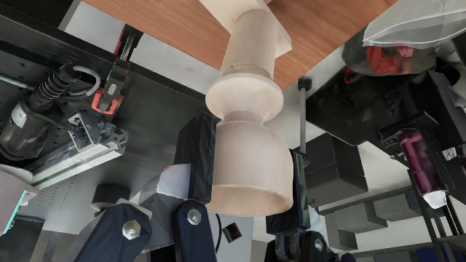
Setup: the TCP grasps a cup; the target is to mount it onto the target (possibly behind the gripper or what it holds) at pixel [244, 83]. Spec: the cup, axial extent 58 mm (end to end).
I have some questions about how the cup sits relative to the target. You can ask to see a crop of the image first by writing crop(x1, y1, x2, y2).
crop(110, 0, 370, 260)
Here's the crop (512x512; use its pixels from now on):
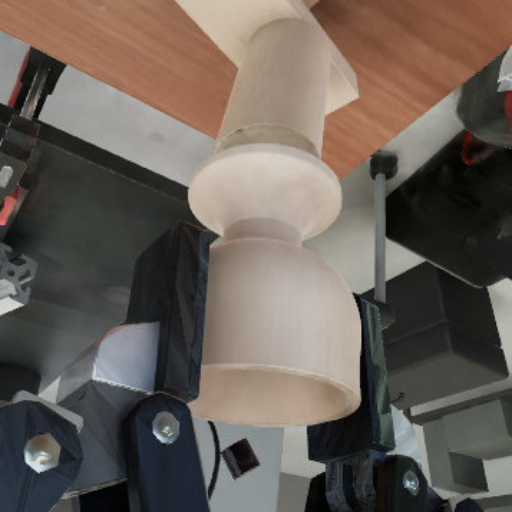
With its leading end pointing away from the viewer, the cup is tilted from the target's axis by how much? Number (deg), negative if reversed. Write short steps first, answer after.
Leading end at (265, 192)
50 mm back along its center line: (255, 369)
If it were straight, that would be at (263, 365)
The difference has a component of 4.7 px away from the viewer
At about 1.71 px/mm, that's 4.7 / 1.71 = 2.7 mm
Its back end leans asin(2.7 / 50) = 3° that way, so its leading end points toward the viewer
=> -3
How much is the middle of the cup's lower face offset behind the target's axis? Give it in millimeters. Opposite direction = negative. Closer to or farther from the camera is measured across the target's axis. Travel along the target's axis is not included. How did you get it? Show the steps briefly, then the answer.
Leading end at (265, 192), target at (265, 165)
Gap along the axis ≈ 12.1 mm
Pushed straight on, it lands at (265, 159)
Its miss has a component of 5.4 px toward the viewer
Scale that way ≈ 2.43 px/mm
Offset = 5.4 / 2.43 = 2.2 mm
=> -2.2
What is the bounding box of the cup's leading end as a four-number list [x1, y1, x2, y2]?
[190, 140, 340, 233]
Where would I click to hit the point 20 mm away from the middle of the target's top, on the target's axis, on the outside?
(265, 220)
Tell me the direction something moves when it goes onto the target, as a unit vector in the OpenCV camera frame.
[0.03, -0.83, 0.55]
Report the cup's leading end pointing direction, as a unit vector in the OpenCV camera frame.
[0.06, -0.86, 0.50]
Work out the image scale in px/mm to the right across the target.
3.5
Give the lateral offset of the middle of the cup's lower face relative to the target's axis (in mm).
2.2 mm
